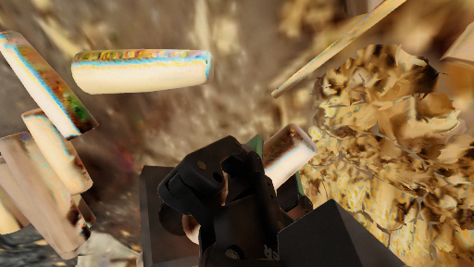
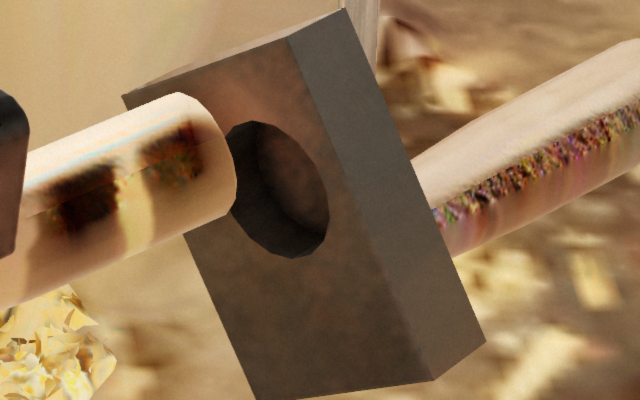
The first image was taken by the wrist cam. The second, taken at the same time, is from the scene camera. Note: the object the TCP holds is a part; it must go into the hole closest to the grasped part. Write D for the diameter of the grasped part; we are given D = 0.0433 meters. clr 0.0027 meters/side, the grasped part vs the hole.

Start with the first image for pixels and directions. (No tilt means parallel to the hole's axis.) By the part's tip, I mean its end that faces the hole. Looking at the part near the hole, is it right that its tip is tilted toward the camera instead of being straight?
Yes
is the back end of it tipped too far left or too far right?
right
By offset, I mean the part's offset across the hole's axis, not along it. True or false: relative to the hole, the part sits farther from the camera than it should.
False
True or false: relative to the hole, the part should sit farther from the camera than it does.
True
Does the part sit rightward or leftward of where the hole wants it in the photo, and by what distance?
Rightward, 23.6 mm
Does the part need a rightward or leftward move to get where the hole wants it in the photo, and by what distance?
Leftward, 23.6 mm
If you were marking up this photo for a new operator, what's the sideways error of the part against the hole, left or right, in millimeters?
Right, 23.6 mm
